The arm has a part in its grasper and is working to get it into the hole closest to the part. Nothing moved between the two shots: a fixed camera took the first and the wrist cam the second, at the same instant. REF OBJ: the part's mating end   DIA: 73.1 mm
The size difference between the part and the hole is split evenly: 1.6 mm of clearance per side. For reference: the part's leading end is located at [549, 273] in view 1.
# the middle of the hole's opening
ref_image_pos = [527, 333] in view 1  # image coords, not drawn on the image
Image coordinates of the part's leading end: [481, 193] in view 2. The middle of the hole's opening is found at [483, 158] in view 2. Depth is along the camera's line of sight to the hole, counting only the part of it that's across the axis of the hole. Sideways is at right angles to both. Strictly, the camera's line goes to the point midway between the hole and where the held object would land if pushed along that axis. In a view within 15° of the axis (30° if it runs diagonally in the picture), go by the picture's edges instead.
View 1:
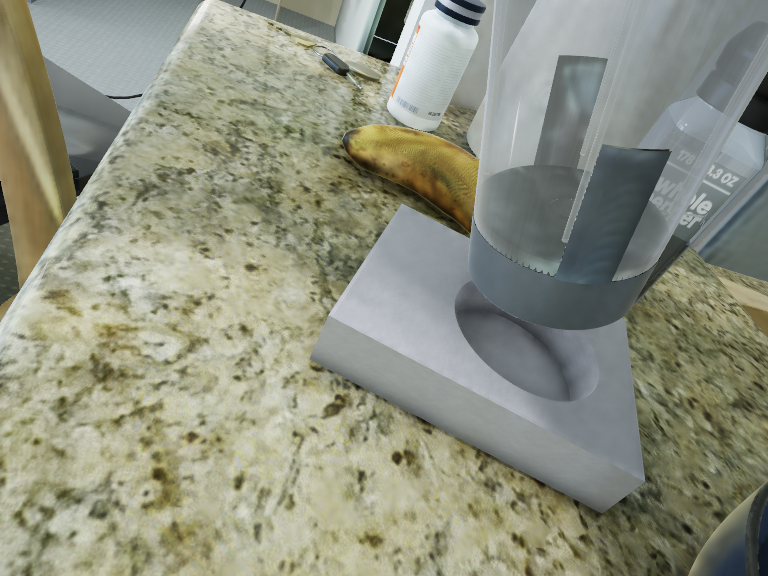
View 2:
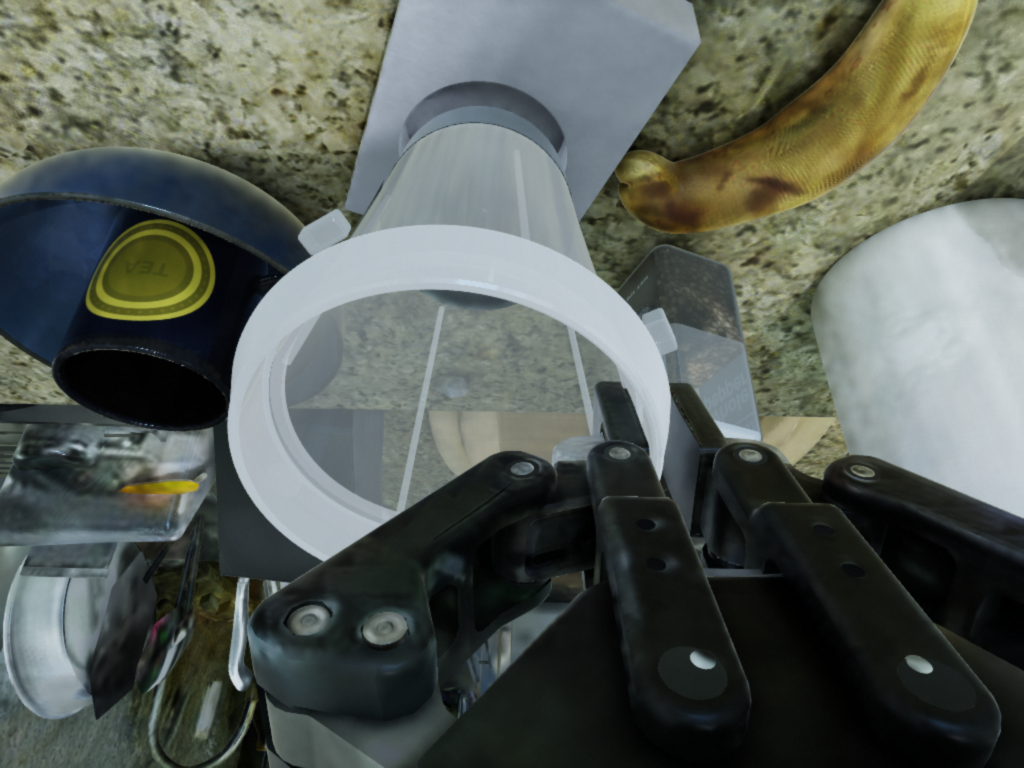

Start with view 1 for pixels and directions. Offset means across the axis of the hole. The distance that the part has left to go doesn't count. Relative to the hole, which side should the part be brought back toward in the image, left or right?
Right

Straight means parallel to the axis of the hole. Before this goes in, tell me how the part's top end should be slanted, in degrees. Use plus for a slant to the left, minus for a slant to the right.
-15°

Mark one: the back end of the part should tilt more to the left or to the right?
right

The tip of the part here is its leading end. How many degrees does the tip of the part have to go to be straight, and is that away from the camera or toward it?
11°, toward the camera

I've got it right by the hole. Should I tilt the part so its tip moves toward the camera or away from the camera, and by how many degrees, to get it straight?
Tip toward the camera, 11°
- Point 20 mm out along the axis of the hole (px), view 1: [550, 304]
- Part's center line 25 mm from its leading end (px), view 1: [564, 225]
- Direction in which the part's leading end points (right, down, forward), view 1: [-0.04, 0.75, 0.66]
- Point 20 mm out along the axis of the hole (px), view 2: [480, 188]
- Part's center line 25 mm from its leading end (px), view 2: [478, 219]
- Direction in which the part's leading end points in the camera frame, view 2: [0.01, -0.62, 0.79]
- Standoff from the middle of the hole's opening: 35 mm
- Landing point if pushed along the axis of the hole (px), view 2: [485, 139]
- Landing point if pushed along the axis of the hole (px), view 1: [508, 327]
